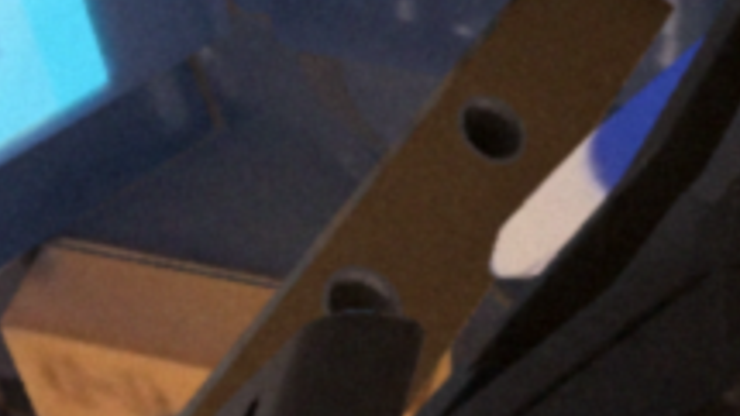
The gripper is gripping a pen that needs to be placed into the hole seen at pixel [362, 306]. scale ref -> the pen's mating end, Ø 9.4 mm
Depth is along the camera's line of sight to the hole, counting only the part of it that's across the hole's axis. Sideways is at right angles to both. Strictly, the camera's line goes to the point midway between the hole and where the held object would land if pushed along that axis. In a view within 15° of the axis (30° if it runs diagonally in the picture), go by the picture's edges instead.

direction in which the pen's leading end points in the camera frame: [-0.45, 0.51, 0.73]
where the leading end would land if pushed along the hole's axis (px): [454, 308]

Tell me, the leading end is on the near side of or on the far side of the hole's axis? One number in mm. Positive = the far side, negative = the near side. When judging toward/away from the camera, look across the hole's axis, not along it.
11.6

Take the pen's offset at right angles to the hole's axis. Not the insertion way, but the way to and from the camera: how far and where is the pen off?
11.6 mm too far from the camera
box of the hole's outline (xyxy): [328, 272, 395, 341]
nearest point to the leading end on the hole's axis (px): [404, 265]
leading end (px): [498, 268]
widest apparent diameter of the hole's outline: 74 px
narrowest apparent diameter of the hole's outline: 62 px

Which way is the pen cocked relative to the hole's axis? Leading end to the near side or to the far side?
far side
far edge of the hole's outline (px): [385, 285]
